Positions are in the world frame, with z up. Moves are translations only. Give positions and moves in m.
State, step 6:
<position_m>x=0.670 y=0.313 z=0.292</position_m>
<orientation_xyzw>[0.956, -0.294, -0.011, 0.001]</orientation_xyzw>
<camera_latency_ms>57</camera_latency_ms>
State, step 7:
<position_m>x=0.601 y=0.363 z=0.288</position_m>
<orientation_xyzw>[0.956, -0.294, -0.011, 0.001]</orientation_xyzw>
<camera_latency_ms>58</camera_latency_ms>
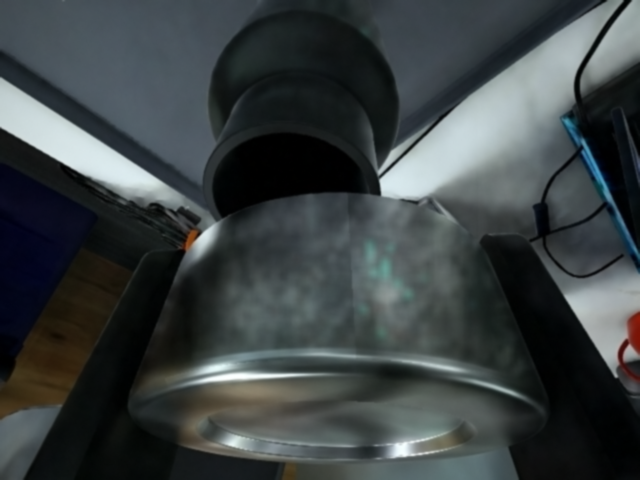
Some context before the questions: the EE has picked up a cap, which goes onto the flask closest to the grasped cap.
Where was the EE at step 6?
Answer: x=0.670 y=0.313 z=0.292
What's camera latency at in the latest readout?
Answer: 58 ms
